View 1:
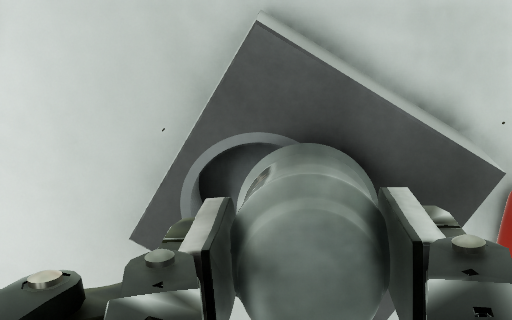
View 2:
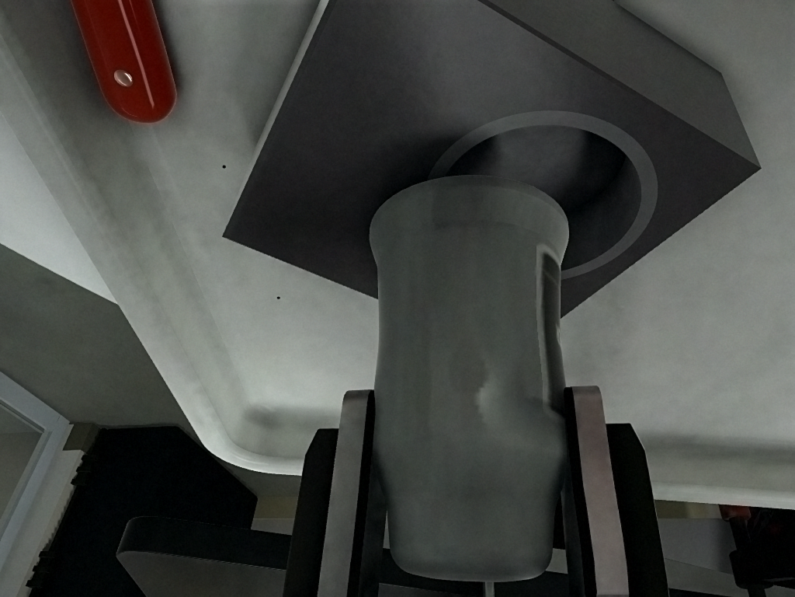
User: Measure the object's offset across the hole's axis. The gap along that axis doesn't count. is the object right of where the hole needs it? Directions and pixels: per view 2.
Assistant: no
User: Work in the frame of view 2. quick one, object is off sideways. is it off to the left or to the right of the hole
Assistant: to the left
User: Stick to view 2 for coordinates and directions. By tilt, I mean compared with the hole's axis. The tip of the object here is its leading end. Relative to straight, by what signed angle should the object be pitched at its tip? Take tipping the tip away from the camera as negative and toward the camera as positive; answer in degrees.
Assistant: -13°
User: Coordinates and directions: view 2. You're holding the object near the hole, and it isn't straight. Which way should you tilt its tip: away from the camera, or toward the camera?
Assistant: away
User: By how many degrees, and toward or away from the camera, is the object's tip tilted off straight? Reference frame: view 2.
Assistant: 13 degrees, toward the camera.
